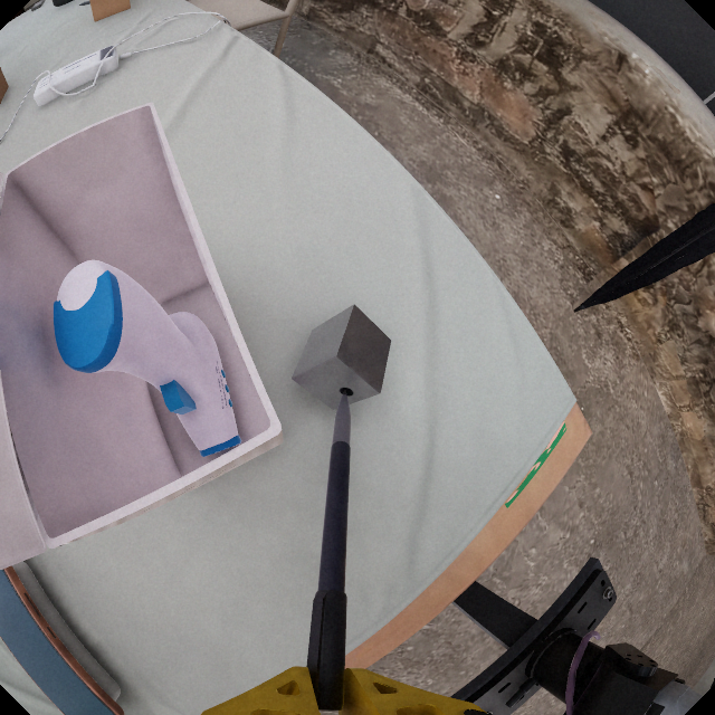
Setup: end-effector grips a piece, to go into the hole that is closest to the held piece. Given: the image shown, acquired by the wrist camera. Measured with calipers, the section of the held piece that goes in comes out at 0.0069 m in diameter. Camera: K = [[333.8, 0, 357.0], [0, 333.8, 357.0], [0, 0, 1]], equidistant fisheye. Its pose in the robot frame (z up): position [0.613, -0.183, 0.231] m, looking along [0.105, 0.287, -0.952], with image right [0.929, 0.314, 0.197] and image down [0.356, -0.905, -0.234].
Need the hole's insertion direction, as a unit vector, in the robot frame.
[0.00, 0.92, -0.40]
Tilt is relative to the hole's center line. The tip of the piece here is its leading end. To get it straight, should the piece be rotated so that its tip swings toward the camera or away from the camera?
Toward the camera
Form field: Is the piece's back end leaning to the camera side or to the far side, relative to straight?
The back end leans 18.5° to the camera side.
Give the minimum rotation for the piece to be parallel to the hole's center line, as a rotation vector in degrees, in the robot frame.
[19, -2, -4]
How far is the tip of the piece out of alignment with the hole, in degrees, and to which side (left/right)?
7.2 degrees, left
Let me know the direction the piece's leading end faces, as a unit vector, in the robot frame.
[-0.08, 0.73, -0.68]
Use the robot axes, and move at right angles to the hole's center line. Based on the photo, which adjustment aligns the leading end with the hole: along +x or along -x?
+x
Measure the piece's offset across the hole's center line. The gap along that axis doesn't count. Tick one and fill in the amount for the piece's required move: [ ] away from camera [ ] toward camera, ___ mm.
Away from camera, 4.9 mm
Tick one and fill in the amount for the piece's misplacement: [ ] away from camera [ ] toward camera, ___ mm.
Toward camera, 4.9 mm
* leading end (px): (344,390)
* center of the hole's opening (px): (346,391)
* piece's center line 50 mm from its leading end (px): (339,462)
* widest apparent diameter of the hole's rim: 14 px
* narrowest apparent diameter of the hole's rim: 8 px
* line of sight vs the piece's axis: 37.9°
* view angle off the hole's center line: 55.9°
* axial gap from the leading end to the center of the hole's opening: 3.0 mm
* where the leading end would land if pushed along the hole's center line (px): (346,386)
